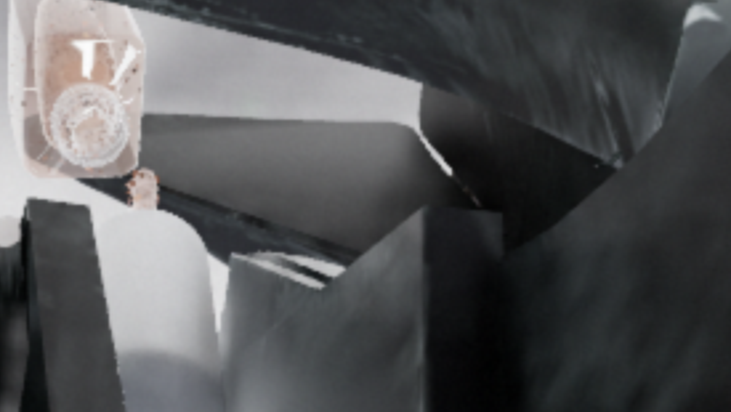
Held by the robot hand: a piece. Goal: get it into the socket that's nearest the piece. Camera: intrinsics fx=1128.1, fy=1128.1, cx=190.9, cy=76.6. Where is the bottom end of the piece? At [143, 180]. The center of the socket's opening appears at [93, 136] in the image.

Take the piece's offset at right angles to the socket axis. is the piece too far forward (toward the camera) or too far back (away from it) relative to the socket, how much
too far forward, 1.2 mm

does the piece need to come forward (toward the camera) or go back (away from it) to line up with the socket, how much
back, 1.2 mm

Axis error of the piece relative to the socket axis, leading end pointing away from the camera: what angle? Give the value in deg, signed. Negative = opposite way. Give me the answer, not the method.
+4.4

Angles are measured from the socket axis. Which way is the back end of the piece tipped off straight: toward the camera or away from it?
The back end is tipped toward the camera.

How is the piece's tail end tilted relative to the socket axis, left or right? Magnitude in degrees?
8.3° left

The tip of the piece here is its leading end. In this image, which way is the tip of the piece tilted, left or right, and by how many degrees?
Right, 8.3 degrees

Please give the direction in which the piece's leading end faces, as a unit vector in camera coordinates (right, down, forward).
[-0.04, -0.32, 0.95]

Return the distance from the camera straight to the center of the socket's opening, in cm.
17.4 cm

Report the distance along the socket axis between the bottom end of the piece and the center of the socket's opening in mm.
21.3 mm

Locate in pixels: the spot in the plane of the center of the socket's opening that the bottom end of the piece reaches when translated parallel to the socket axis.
[120, 120]

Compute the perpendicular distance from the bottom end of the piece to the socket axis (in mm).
4.8
